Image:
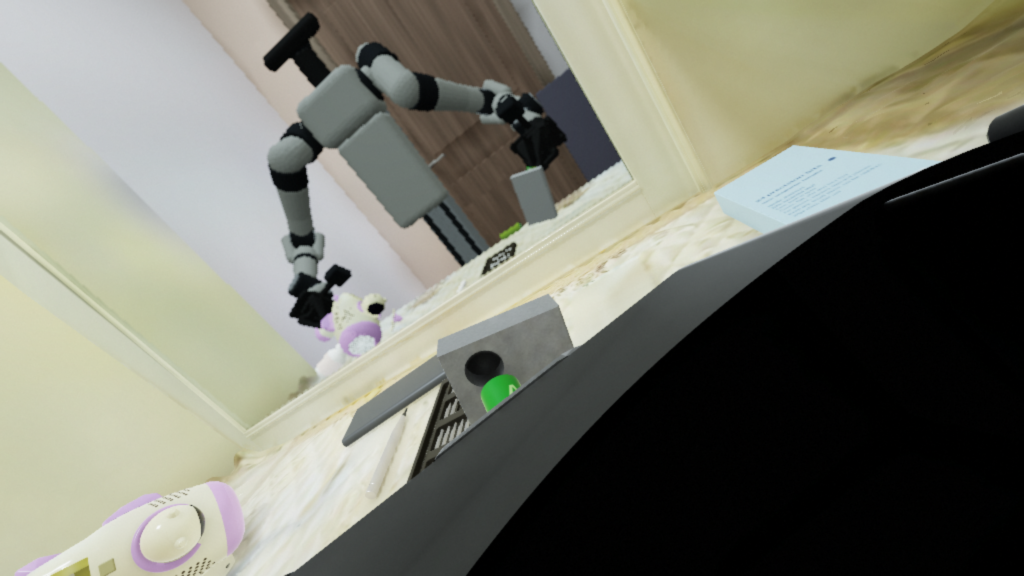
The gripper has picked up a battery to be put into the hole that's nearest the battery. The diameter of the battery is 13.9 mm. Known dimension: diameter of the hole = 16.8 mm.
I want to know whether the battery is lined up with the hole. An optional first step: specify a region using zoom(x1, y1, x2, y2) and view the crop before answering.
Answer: zoom(440, 280, 580, 420)
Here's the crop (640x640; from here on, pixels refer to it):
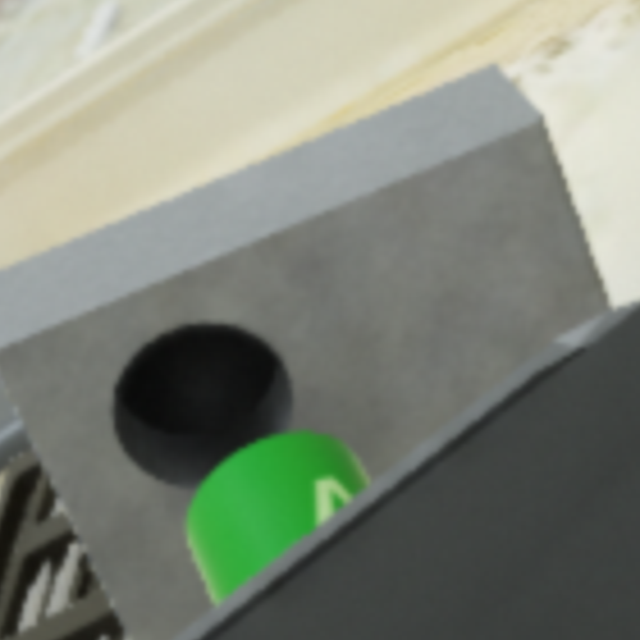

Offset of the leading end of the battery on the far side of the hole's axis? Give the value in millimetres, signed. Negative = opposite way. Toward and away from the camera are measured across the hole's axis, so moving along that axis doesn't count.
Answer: -7.4

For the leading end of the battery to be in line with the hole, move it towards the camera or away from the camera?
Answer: Away

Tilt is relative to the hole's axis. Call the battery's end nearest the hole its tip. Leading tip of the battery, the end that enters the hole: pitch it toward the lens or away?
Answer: Away

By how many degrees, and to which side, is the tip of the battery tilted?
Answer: 10° to the left

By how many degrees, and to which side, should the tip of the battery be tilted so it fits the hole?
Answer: 10° to the right

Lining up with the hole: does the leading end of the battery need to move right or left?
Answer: Left

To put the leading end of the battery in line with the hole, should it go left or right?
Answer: Left
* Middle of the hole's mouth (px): [203, 406]
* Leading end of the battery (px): [268, 491]
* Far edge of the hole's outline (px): [221, 485]
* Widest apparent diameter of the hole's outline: 183 px
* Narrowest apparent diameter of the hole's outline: 163 px
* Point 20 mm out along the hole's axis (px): [225, 519]
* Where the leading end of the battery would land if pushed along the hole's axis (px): [227, 326]
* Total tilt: 20°
